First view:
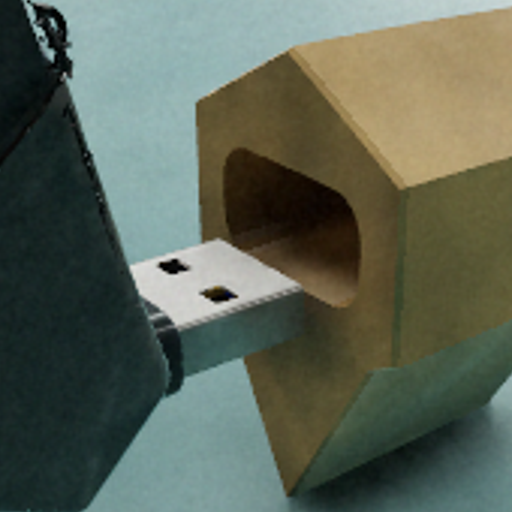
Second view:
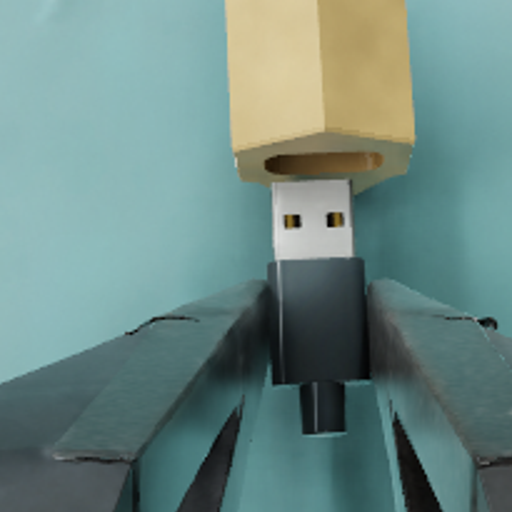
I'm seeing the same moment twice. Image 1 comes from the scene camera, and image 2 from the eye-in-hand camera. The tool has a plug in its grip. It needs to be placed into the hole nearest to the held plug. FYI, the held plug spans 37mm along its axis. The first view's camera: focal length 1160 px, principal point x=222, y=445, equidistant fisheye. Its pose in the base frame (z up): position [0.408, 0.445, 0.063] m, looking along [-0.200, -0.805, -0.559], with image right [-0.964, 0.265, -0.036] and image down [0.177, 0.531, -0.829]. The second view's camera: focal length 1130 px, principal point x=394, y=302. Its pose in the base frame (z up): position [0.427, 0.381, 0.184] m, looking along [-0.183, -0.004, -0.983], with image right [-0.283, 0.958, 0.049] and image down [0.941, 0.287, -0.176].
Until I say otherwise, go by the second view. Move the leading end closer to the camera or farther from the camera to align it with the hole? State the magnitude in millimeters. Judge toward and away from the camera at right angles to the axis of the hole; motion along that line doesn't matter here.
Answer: 5.5 mm closer
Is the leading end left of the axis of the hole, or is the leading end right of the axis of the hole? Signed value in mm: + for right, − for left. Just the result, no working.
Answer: -2.0
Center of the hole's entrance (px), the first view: x=287, y=226
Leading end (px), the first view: x=257, y=285
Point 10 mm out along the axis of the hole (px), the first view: x=181, y=260
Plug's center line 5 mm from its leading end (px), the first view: x=206, y=302
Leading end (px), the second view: x=311, y=185
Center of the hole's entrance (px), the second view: x=324, y=163
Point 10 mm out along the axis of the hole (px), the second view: x=327, y=230
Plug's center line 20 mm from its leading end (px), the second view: x=318, y=317
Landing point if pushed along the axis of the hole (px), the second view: x=311, y=174
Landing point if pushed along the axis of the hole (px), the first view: x=273, y=280
